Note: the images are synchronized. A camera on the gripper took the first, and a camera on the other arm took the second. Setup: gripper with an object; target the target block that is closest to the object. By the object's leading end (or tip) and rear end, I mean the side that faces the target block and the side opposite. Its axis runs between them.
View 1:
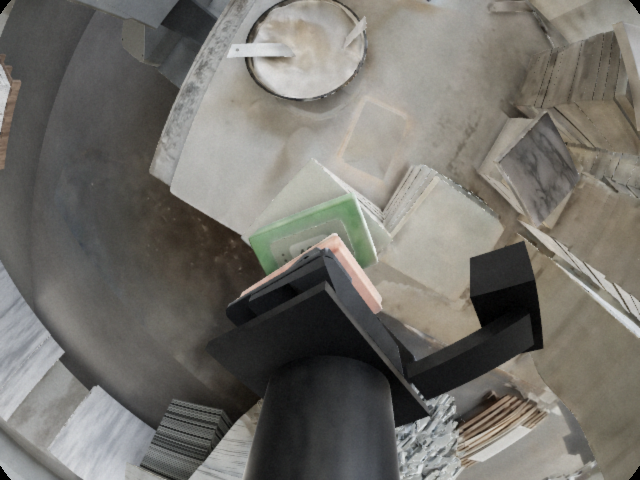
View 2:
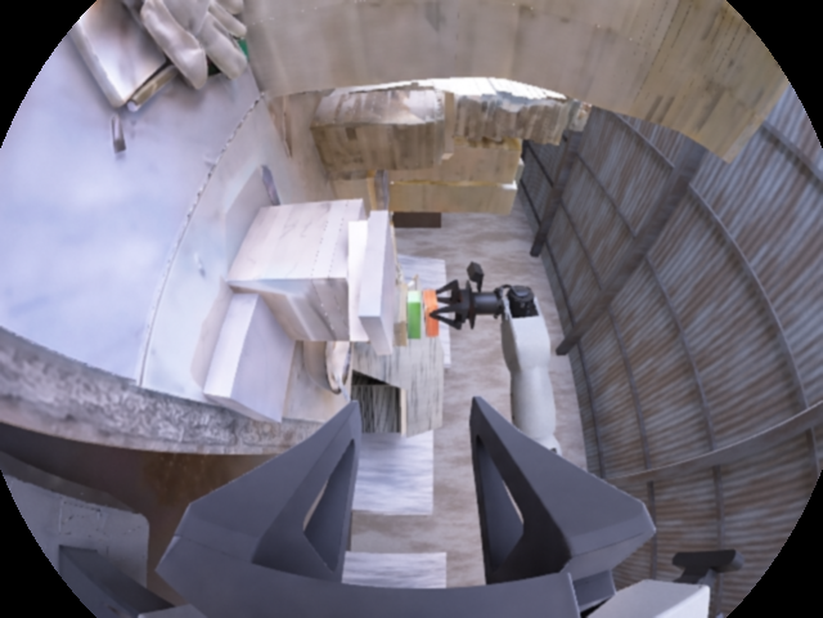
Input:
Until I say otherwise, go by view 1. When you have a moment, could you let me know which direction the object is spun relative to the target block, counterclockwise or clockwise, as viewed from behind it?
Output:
Counterclockwise
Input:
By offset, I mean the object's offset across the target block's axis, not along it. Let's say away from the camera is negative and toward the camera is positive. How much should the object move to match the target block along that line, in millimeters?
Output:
+32.0 mm
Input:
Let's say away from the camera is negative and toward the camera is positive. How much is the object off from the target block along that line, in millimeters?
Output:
-32.0 mm
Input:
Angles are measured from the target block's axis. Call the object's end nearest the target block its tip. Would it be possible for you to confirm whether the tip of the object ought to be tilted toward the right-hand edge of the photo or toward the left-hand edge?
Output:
It ought to be tilted toward the right-hand edge.
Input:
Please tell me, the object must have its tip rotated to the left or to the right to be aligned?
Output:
To the right.
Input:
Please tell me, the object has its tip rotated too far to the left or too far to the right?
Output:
Too far to the left.
